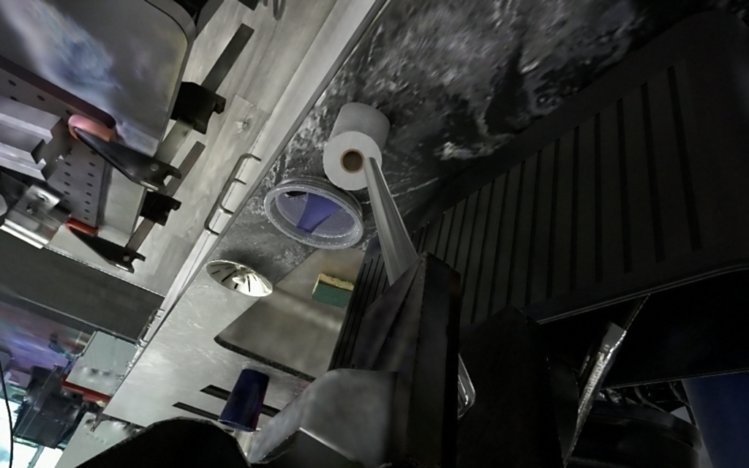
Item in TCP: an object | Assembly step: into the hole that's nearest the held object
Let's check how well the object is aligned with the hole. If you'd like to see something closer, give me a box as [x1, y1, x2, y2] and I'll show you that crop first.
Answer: [320, 120, 420, 220]
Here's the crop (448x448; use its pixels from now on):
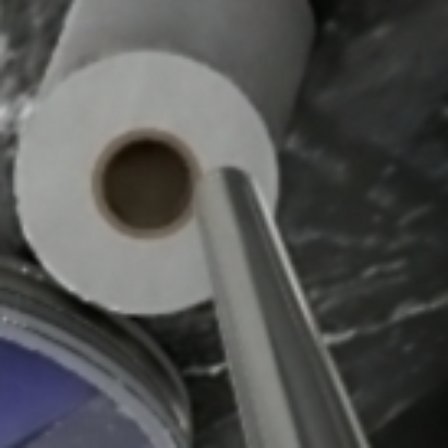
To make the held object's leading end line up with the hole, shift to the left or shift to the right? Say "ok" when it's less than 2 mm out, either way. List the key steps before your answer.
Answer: Leading end at [226, 201], hole at [147, 184]
Gap along the axis ≈ 8.8 mm
Pushed straight in, it lands at [223, 192]
Its miss has a component of 75.6 px to the right
Scale that way ≈ 7.34 px/mm
Offset = 75.6 / 7.34 = 10.3 mm
So: Left
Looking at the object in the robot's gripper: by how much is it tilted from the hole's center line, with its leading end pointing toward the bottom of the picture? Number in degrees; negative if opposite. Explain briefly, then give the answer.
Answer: Leading end at [226, 201]
50 mm back along its center line: [252, 278]
If it were straight, that would be at [253, 264]
The difference has a component of 14.2 px toward the bottom of the picture
At about 9.02 px/mm, that's 14.2 / 9.02 = 1.6 mm
Its rear end leans asin(1.6 / 50) = 2° that way, so its leading end points toward the top of the picture
So: -2
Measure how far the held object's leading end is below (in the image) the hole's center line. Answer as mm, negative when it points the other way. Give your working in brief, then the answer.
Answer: Leading end at [226, 201], hole at [147, 184]
Gap along the axis ≈ 8.8 mm
Pushed straight in, it lands at [223, 192]
Its miss has a component of 8.2 px toward the bottom of the picture
Scale that way ≈ 7.36 px/mm
Offset = 8.2 / 7.36 = 1.1 mm
So: 1.1
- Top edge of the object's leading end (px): [226, 165]
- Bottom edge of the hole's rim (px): [148, 230]
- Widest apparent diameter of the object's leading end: 70 px
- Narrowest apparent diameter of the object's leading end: 69 px
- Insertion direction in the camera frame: [-0.07, -0.28, 0.96]
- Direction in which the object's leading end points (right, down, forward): [-0.06, -0.31, 0.95]
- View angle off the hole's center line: 8°
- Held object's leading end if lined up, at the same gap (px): [149, 193]
